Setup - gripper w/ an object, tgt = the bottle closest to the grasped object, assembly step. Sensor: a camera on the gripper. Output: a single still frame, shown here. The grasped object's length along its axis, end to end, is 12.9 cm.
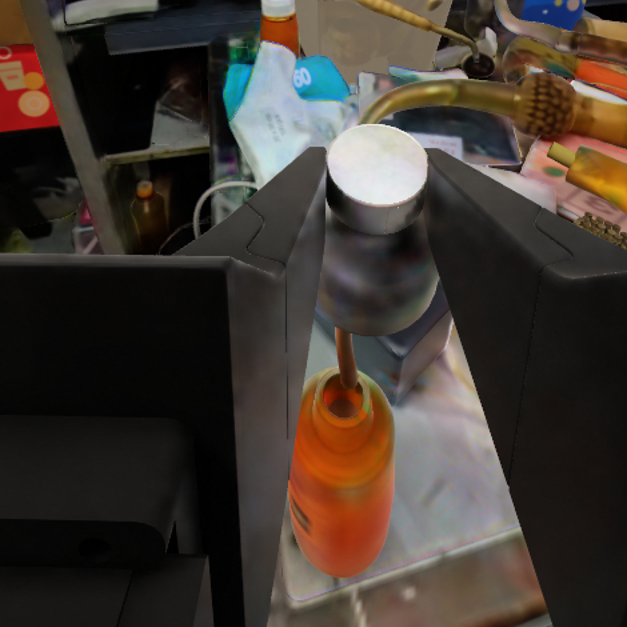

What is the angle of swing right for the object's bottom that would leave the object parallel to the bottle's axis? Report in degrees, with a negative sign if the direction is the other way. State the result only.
1
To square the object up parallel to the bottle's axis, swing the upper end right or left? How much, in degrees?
1° left
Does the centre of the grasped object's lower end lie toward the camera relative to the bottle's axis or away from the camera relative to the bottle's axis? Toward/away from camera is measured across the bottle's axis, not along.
Away
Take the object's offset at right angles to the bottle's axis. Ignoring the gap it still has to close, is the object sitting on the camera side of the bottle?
No
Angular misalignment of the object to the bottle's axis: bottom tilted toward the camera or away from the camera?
Away
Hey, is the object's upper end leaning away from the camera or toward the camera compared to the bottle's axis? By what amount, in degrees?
9° toward
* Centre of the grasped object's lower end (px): (349, 379)
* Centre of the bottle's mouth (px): (343, 395)
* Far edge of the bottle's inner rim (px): (344, 374)
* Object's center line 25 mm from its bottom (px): (351, 352)
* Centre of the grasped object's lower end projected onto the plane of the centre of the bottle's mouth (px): (349, 381)
